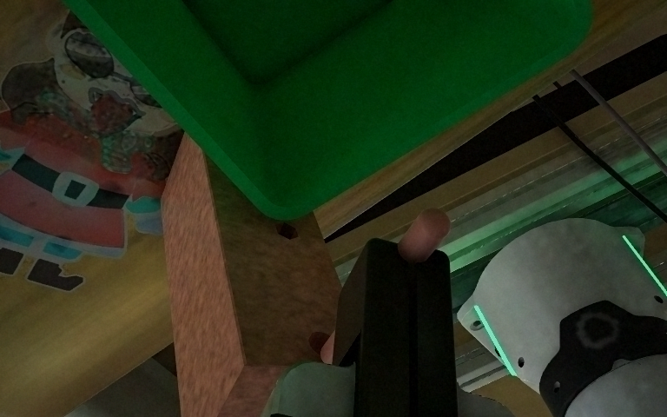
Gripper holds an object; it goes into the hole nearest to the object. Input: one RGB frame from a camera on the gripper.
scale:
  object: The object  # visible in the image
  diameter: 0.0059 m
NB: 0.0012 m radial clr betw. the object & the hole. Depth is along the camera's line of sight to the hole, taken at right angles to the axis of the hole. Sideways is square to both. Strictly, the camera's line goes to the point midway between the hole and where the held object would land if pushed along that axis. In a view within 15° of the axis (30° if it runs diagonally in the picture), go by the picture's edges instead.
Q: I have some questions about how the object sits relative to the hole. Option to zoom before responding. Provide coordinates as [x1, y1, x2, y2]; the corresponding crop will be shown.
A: [280, 310, 380, 410]
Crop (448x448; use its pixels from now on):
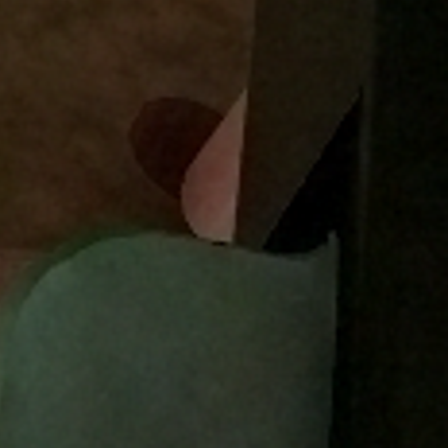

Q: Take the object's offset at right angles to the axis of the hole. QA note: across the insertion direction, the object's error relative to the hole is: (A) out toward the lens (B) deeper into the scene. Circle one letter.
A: A

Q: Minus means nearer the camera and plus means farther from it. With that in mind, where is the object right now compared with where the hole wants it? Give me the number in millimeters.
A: -4.5 mm

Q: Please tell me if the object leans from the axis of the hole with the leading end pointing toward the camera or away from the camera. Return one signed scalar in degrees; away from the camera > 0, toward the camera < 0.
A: 22
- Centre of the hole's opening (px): (194, 152)
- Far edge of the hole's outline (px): (219, 112)
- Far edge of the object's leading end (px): (248, 169)
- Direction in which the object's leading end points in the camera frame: [-0.28, 0.54, 0.79]
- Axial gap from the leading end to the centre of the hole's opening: 1.6 mm
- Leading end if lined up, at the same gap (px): (205, 134)
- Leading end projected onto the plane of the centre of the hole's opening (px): (212, 227)
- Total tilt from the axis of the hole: 22°
